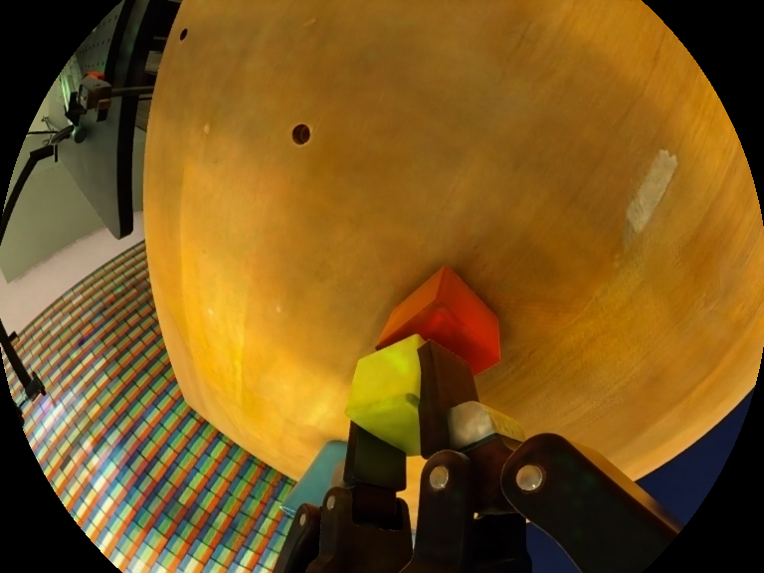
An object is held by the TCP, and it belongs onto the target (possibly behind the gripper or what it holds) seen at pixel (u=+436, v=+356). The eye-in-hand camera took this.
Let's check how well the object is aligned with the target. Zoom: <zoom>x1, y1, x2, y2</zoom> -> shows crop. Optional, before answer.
<zoom>280, 200, 590, 510</zoom>
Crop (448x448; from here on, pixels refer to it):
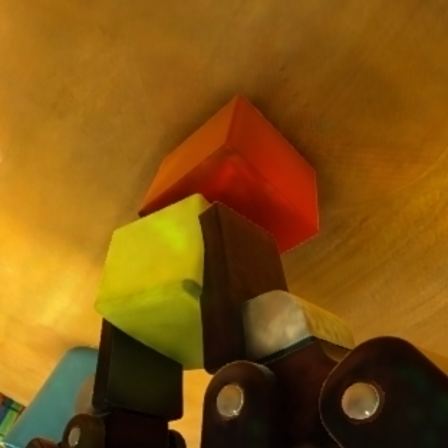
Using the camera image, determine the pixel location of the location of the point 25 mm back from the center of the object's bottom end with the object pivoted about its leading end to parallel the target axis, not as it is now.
(169, 325)
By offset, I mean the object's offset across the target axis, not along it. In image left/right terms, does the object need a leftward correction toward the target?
No
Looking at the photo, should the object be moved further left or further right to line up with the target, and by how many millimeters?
Further right, 7.2 mm
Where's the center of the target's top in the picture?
(226, 226)
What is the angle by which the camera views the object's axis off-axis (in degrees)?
48.8°
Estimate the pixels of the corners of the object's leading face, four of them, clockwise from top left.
(113, 229), (197, 186), (271, 265), (189, 295)
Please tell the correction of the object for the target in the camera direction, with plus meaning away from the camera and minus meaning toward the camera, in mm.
-6.6 mm
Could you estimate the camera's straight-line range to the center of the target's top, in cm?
10.5 cm
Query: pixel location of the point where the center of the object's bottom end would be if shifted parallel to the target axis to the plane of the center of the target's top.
(196, 236)
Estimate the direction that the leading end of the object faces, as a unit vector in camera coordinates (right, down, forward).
[0.23, -0.49, 0.84]
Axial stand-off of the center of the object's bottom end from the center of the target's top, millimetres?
4.9 mm
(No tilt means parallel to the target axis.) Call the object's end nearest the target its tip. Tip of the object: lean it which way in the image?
Right
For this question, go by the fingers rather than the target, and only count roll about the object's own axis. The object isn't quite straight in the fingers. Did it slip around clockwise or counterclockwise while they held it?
It slipped around clockwise, 8.5 degrees.
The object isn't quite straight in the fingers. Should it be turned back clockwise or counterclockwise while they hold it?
It should be turned back counterclockwise, 8.5 degrees.
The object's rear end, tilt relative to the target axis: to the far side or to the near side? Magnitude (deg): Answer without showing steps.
Far side, 0.8°
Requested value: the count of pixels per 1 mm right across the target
3.7
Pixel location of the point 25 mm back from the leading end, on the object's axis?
(176, 327)
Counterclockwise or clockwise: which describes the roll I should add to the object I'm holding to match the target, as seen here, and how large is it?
Counterclockwise, 8.7°.
